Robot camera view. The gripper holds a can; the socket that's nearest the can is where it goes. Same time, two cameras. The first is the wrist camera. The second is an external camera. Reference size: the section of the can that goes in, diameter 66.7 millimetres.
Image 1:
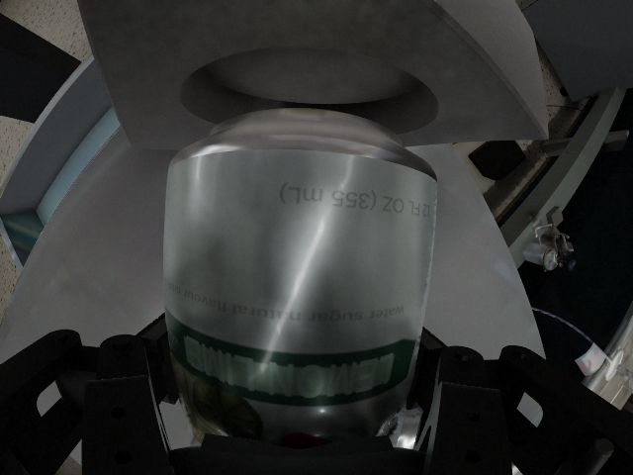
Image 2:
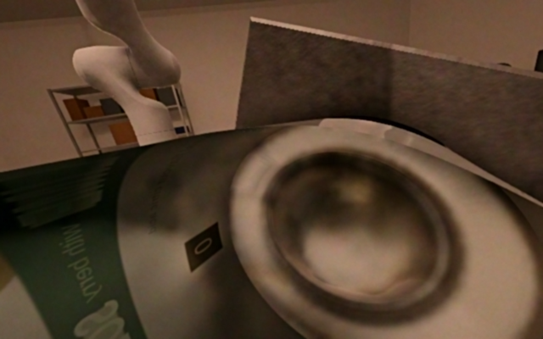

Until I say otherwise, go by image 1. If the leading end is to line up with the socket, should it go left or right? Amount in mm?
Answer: 0 mm
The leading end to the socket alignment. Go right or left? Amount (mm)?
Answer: 0 mm
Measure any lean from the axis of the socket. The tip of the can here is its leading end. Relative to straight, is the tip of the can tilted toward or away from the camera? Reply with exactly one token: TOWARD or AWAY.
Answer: AWAY
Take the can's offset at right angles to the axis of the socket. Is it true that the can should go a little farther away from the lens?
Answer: Yes
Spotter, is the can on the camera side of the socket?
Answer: Yes
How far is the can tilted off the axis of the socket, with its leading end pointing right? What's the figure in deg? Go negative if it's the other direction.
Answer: 0
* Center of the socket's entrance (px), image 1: [307, 110]
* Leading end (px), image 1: [305, 142]
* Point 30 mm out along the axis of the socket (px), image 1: [301, 221]
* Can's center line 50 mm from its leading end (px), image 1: [294, 330]
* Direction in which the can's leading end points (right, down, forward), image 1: [0.06, -1.00, -0.05]
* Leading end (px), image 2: [334, 232]
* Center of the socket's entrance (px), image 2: [341, 218]
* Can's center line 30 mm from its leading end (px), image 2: [290, 331]
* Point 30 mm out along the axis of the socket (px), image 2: [312, 297]
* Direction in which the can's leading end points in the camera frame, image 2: [0.53, -0.24, 0.81]
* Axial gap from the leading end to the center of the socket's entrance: 9 mm
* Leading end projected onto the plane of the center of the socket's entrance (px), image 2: [340, 216]
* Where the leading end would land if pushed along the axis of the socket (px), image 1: [307, 110]
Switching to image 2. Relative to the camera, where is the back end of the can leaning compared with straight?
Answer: Toward the camera
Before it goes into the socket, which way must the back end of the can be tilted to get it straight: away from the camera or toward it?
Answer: The back end must be tilted 5° away from the camera.
